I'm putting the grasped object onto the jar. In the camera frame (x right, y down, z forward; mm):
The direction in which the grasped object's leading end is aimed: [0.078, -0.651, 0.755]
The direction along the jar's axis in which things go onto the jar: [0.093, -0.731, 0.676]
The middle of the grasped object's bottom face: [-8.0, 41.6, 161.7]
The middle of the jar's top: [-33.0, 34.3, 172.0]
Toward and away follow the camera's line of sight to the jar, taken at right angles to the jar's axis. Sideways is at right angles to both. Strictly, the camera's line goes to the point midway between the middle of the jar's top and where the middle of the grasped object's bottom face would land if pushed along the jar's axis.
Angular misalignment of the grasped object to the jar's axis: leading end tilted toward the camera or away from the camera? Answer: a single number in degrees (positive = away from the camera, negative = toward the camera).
7
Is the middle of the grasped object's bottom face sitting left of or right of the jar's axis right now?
Right
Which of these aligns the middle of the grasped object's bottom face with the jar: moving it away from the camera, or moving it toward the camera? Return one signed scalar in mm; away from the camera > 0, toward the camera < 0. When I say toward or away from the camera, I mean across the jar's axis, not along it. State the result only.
7.5
